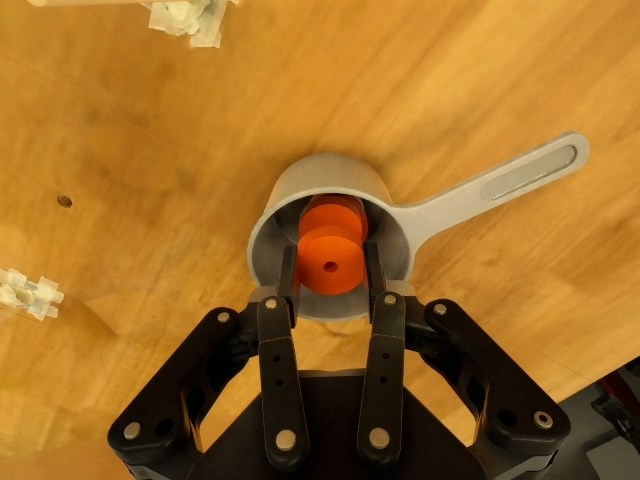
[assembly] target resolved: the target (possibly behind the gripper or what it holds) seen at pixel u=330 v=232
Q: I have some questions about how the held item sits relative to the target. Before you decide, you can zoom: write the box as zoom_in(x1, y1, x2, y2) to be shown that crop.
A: zoom_in(260, 130, 420, 290)
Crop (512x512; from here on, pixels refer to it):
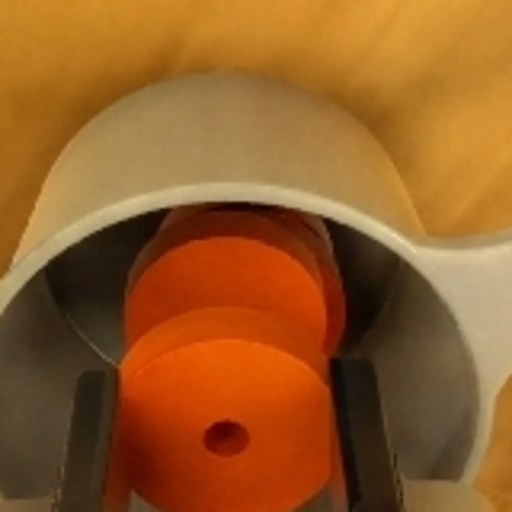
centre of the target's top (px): (225, 326)
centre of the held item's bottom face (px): (225, 401)
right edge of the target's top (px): (328, 324)
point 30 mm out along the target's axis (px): (227, 430)
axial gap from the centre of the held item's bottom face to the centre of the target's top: 25 mm
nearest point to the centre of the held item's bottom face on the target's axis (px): (226, 410)
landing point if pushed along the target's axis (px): (223, 318)
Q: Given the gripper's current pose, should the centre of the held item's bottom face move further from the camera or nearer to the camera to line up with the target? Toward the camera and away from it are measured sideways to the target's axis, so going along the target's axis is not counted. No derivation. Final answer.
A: further
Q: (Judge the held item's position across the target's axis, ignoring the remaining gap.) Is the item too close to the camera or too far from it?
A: Too close
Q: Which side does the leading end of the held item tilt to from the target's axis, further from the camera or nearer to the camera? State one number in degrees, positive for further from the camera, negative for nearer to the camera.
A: 0
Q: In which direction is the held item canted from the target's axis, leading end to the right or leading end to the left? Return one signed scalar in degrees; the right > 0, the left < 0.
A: 0
